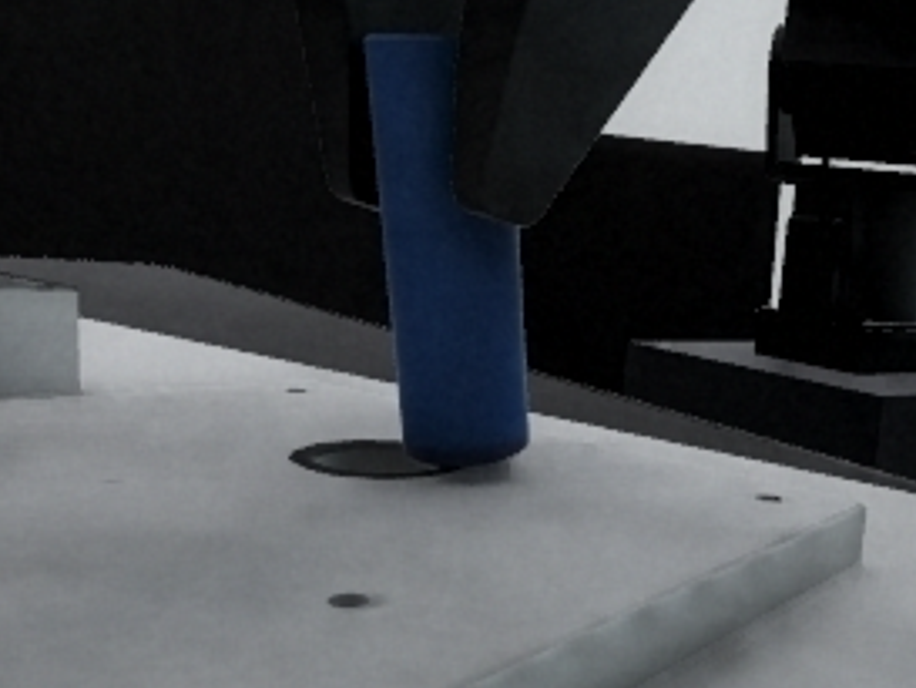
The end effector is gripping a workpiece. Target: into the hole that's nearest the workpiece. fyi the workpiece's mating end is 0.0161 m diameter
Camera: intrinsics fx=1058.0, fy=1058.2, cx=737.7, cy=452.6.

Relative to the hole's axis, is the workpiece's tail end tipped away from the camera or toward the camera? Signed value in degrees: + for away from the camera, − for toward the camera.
-7

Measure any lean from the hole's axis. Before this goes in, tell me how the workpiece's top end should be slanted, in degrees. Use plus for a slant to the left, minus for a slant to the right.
-7°

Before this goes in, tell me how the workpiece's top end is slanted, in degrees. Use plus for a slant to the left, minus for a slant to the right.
+7°

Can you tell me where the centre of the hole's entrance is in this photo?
(381, 457)

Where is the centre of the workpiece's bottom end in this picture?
(467, 446)

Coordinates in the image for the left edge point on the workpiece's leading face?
(403, 451)

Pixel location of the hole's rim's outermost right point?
(450, 459)

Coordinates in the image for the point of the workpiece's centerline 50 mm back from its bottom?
(435, 36)

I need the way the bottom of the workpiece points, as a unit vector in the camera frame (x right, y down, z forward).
[-0.02, 0.94, 0.35]

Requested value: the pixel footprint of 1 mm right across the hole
8.1

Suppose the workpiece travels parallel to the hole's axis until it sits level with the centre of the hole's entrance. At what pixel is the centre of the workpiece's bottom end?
(467, 463)

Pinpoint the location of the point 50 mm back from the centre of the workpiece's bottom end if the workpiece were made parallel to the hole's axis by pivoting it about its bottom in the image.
(487, 45)

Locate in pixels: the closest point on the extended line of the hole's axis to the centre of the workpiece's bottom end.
(381, 440)
